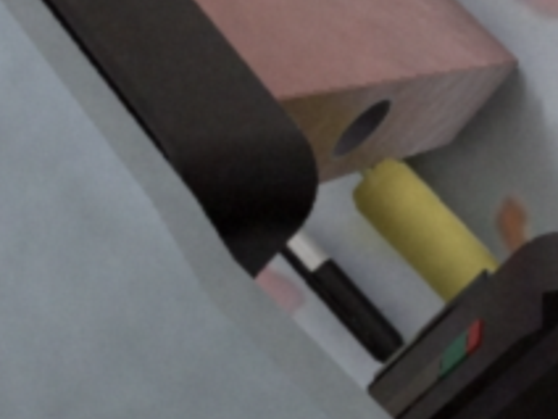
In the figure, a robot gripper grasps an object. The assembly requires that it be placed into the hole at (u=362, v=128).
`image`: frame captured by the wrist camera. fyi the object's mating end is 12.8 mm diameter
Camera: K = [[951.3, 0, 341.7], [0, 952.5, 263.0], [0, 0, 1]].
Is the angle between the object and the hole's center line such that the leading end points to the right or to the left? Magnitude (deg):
0 degrees
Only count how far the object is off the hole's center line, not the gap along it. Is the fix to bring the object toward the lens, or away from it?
Toward the lens, 11.4 mm.
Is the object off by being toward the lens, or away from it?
Away from the lens, 11.4 mm.
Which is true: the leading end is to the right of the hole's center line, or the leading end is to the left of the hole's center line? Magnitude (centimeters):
left, 0.51 cm
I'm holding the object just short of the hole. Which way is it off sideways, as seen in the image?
Left.
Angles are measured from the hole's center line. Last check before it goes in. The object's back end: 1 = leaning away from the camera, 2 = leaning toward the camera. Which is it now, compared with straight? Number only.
1
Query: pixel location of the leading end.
(370, 176)
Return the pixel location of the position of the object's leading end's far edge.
(373, 179)
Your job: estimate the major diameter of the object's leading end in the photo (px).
59 px
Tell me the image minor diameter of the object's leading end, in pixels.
9 px
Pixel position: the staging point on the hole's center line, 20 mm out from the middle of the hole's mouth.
(437, 206)
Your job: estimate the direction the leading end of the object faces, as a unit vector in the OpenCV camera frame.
[-0.68, -0.72, 0.11]
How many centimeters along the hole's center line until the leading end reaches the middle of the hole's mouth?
0.48 cm
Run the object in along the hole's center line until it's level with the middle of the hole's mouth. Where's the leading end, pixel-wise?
(353, 159)
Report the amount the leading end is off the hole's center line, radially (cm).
1.25 cm
